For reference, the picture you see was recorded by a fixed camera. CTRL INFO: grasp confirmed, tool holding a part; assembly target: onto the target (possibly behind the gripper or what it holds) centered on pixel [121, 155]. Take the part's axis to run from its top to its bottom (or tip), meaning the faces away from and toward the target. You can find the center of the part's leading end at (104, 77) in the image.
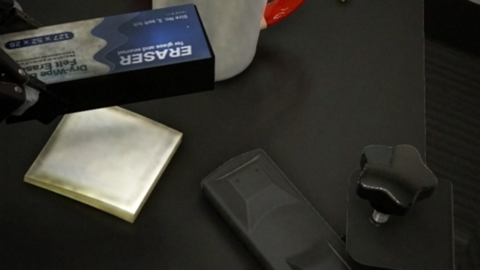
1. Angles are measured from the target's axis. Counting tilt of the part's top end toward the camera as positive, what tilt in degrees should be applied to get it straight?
3°
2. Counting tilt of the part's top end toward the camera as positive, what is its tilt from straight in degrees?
-3°
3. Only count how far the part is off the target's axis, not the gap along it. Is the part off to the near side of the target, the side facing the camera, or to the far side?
far
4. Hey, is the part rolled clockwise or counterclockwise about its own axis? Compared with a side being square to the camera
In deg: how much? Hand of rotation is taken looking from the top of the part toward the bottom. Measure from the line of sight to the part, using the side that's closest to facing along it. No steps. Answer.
5° counterclockwise
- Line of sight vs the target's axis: 40°
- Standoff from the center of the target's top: 6.66 cm
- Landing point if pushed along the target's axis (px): (100, 147)
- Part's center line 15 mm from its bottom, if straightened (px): (104, 61)
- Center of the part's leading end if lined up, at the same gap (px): (126, 85)
